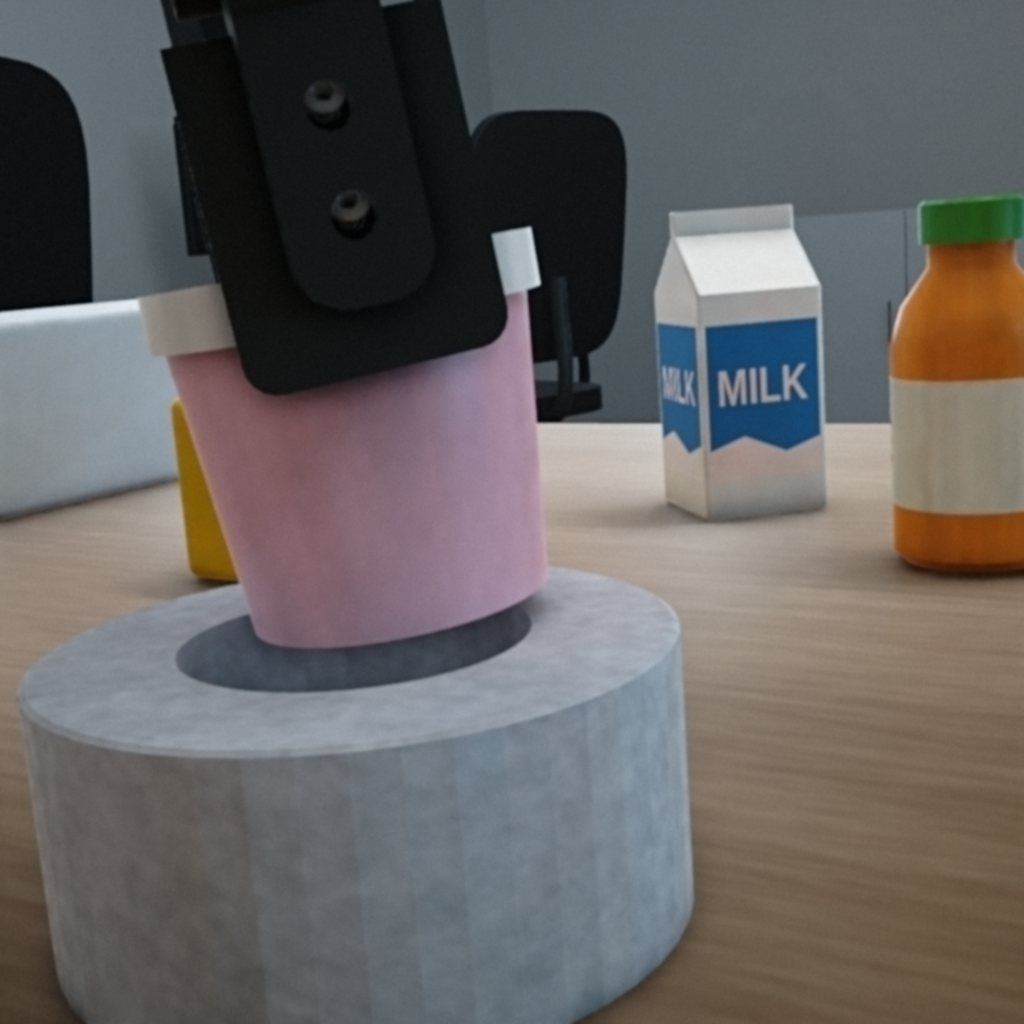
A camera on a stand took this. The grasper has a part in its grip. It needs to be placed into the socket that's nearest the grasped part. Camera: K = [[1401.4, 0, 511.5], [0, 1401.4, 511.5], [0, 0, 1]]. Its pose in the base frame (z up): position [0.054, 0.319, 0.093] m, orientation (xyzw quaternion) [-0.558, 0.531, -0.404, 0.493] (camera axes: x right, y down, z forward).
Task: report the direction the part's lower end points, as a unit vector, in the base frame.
[0.02, -0.10, -0.99]
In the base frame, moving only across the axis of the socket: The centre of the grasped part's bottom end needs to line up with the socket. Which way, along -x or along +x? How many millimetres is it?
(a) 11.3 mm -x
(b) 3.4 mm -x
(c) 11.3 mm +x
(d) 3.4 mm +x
a
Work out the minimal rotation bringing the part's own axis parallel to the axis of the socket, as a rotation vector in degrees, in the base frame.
[6, 1, 0]
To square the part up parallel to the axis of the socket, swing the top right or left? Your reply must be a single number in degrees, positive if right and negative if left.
6
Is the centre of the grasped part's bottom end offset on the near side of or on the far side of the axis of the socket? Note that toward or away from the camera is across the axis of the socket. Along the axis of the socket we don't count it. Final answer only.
far side
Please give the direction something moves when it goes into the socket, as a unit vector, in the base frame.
[0.00, 0.00, -1.00]
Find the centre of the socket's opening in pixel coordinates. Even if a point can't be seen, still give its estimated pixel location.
(355, 635)
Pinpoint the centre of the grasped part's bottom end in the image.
(402, 598)
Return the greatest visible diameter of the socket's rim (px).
359 px
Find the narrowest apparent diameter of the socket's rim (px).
95 px
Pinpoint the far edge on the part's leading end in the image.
(397, 566)
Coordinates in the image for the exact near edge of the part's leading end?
(408, 637)
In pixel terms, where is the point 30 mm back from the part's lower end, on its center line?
(363, 400)
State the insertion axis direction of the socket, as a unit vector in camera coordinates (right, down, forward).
[0.07, 0.98, 0.19]
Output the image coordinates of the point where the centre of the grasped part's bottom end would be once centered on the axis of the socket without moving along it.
(354, 620)
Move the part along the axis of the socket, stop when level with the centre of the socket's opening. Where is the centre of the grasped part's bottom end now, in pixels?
(403, 613)
